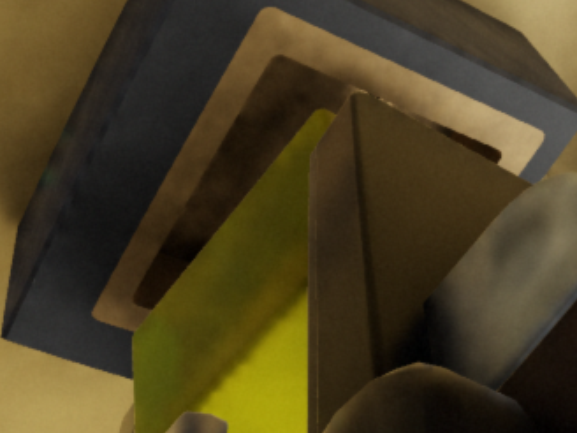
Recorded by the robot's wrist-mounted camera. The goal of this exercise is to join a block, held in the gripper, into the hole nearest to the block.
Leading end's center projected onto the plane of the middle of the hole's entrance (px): (317, 246)
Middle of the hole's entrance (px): (314, 231)
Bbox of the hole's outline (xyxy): [129, 51, 505, 366]

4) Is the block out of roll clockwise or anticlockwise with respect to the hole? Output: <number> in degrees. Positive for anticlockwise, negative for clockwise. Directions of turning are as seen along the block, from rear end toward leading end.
-7

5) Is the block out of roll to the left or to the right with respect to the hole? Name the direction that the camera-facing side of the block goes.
Right

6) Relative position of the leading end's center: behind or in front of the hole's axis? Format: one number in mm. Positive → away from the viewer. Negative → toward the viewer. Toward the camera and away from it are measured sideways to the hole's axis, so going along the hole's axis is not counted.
2.0
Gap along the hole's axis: 5.5 mm
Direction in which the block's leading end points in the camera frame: [-0.20, -0.43, 0.88]
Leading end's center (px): (326, 280)

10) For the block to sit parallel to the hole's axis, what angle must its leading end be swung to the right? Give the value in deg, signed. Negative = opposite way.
0
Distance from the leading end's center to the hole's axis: 2.0 mm
